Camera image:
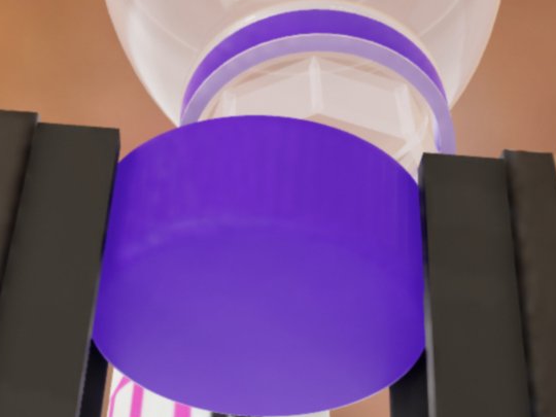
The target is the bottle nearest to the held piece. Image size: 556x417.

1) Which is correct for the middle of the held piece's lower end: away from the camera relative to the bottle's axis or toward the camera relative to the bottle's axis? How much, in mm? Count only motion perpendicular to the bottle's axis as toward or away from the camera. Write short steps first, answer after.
Leading end at x=262, y=228, bottle at x=319, y=207
Gap along the axis ≈ 6.9 mm
Pushed straight on, it lands at x=262, y=183
Its miss has a component of 26.5 px toward the camera
Scale that way ≈ 7.4 px/mm
Offset = 26.5 / 7.4 = 3.6 mm
So: toward, 3.6 mm

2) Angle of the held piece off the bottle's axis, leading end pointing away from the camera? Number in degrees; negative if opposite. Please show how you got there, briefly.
Leading end at x=262, y=228
10 mm back along its center line: x=258, y=316
If it were straight, that would be at x=262, y=303
The difference has a component of 13.9 px away from the camera
At about 7.9 px/mm, that's 13.9 / 7.9 = 1.8 mm
Its rear end leans asin(1.8 / 10) = 10° that way, so its leading end points toward the camera
So: -10

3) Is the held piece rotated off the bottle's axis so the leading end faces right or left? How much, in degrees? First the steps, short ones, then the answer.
Leading end at x=262, y=228
10 mm back along its center line: x=258, y=316
If it were straight, that would be at x=262, y=303
The difference has a component of 5.1 px left
At about 10.99 px/mm, that's 5.1 / 10.99 = 0.5 mm
Its rear end leans asin(0.5 / 10) = 3° that way, so its leading end points right
So: right, 3 degrees
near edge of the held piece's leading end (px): x=253, y=112
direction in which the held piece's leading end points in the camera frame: [0.03, -0.67, 0.74]
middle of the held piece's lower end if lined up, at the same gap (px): x=323, y=253
